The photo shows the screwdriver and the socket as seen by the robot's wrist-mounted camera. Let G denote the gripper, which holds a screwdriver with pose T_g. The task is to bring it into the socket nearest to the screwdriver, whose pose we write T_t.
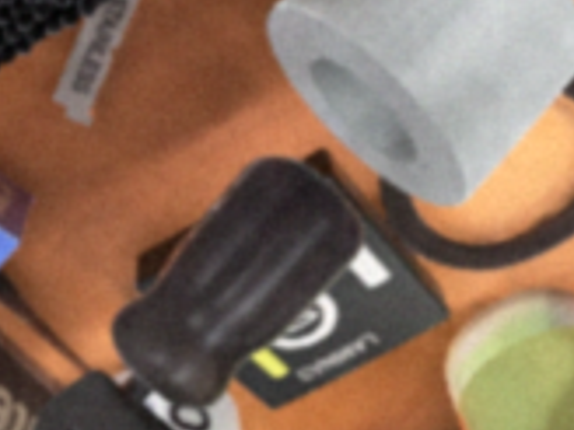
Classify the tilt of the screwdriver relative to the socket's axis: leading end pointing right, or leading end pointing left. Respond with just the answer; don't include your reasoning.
Left
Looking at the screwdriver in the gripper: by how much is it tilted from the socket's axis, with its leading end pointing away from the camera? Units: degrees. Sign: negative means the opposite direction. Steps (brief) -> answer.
If it were straight, the screwdriver would be seen about 77° from end-on
It's seen about 80° from end-on
Its back end leans 80 - 77 = 3° farther from the camera, so its leading end points closer to the camera
=> -3
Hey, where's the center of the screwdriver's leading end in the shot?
(323, 185)
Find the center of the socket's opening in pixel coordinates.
(361, 112)
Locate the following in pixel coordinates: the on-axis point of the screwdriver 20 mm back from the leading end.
(249, 268)
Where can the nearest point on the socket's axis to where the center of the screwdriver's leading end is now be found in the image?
(307, 164)
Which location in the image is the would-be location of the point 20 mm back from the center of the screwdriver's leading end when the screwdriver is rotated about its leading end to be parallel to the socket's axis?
(243, 262)
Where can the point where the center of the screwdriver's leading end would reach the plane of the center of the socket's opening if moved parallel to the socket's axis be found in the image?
(376, 132)
